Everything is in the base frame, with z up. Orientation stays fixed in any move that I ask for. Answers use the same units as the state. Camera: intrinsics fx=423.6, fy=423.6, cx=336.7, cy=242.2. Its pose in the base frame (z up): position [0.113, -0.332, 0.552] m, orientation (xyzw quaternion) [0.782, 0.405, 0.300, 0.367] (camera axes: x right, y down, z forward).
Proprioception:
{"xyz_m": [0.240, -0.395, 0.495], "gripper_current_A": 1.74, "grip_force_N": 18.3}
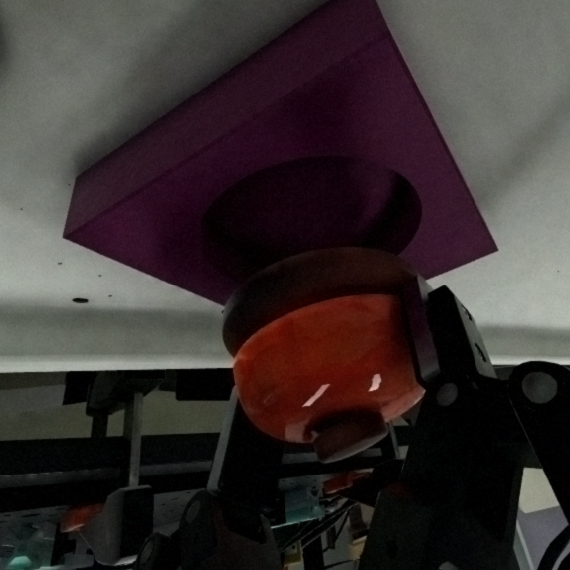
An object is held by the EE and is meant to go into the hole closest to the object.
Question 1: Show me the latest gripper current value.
1.74 A
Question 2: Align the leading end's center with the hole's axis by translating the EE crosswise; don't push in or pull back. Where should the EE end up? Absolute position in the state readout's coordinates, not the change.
[0.222, -0.385, 0.495]
